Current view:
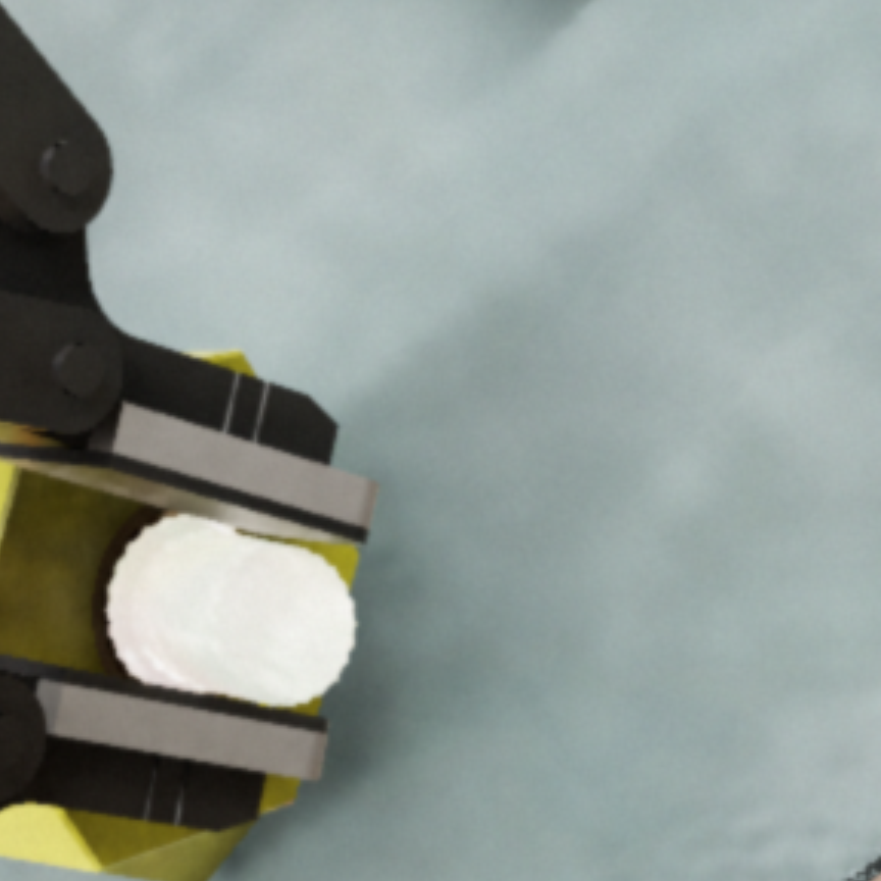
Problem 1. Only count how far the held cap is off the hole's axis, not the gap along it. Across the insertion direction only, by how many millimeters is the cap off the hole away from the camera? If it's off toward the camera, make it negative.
-3.1 mm
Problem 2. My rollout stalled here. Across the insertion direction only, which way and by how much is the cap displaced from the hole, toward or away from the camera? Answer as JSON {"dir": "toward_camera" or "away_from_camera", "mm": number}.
{"dir": "toward_camera", "mm": 3.1}
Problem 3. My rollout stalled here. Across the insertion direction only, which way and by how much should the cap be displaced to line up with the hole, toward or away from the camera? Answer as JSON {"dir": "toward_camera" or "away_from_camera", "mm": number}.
{"dir": "away_from_camera", "mm": 3.1}
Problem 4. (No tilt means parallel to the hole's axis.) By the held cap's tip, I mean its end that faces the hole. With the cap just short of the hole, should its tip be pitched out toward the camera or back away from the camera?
Out toward the camera
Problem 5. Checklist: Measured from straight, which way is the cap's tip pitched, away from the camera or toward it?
The tip is pitched 11° away from the camera.
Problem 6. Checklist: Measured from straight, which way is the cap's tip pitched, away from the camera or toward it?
The tip is pitched 11° away from the camera.
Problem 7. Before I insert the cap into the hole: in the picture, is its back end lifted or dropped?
Dropped
